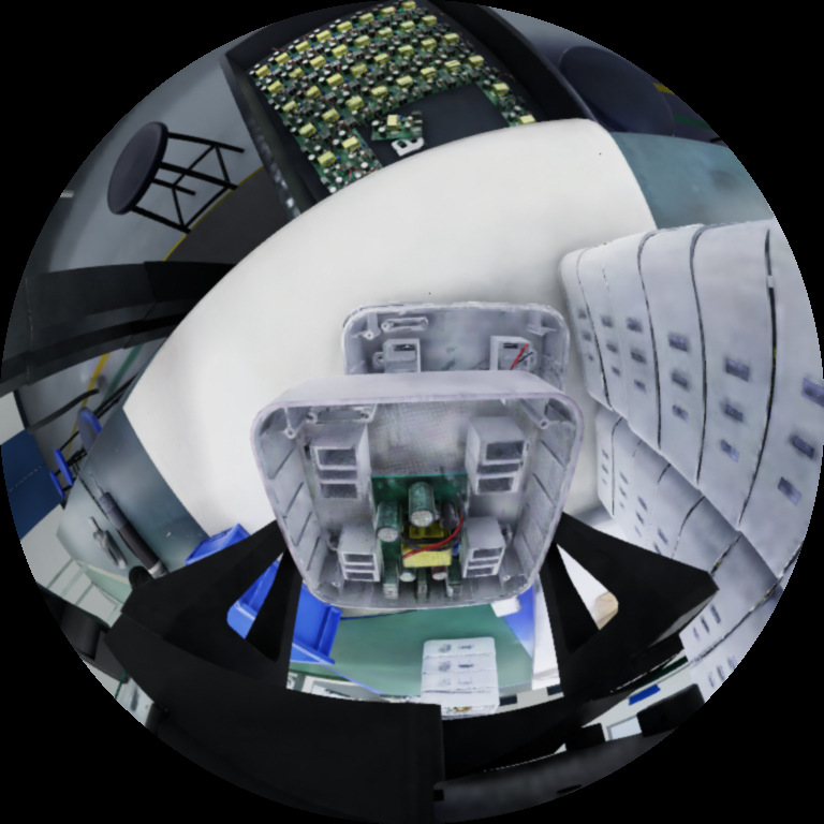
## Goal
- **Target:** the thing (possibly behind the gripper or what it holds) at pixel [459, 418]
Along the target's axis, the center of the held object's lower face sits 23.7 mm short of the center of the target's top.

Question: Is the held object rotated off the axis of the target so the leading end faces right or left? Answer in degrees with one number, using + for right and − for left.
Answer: -5
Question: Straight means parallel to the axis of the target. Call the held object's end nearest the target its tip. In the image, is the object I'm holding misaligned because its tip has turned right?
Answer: No
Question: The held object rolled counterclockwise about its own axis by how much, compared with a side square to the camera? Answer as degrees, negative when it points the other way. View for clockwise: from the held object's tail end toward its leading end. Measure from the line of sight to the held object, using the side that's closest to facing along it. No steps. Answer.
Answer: -1
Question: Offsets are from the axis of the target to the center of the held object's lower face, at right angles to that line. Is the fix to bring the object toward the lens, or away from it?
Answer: Toward the lens, 20.0 mm.
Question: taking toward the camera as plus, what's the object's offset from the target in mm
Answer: -20.0 mm
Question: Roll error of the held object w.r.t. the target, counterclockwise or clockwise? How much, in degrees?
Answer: clockwise, 1 degree
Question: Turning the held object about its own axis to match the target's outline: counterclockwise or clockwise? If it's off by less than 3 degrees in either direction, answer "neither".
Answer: neither
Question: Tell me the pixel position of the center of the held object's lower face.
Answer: (419, 493)
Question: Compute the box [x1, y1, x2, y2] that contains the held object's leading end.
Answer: [277, 369, 552, 564]
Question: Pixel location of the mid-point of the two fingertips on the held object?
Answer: (420, 519)
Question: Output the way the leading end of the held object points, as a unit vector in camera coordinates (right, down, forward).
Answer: [-0.01, -0.37, 0.93]
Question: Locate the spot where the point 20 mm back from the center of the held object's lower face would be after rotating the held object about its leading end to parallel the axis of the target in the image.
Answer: (415, 530)
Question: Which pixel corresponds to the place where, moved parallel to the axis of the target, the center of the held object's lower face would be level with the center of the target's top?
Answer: (421, 460)
